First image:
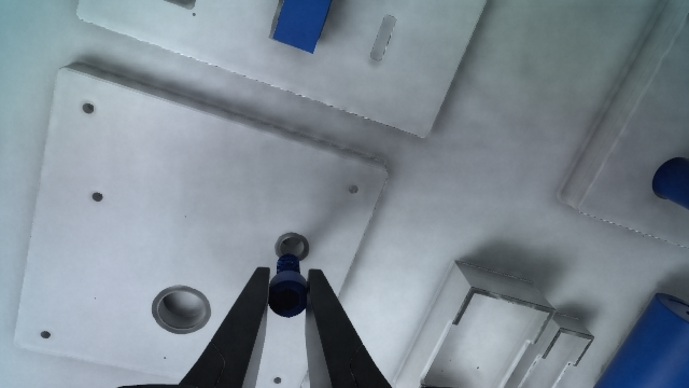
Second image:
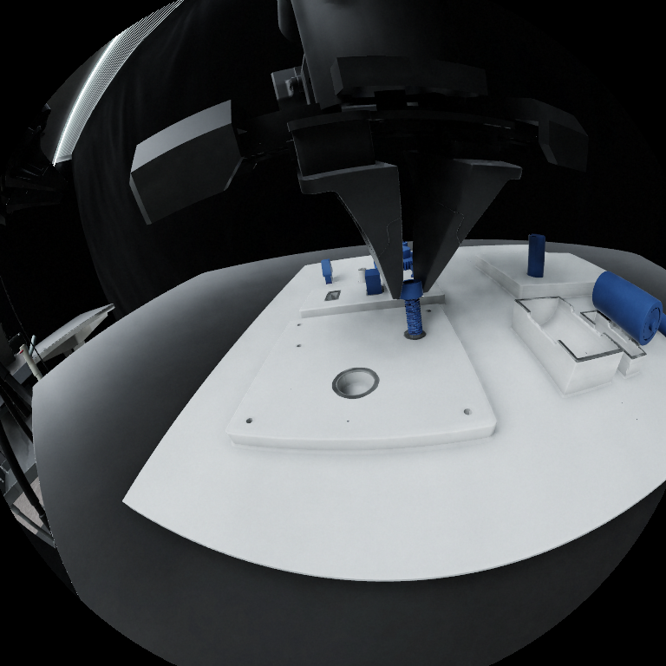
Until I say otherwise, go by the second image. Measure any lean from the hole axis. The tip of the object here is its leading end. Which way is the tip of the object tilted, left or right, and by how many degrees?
Right, 4 degrees
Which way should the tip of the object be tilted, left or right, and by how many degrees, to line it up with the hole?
Left, 4 degrees
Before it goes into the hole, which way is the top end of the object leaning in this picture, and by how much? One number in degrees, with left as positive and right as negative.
4°
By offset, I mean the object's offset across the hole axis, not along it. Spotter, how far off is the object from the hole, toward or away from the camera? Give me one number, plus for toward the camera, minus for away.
+4.6 mm
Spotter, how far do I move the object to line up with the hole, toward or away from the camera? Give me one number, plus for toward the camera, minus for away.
-4.6 mm
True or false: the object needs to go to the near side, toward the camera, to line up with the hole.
False
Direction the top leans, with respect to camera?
Away from the camera.
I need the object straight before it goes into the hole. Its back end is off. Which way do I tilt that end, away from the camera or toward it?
Toward the camera.
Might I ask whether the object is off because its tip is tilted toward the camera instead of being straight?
Yes
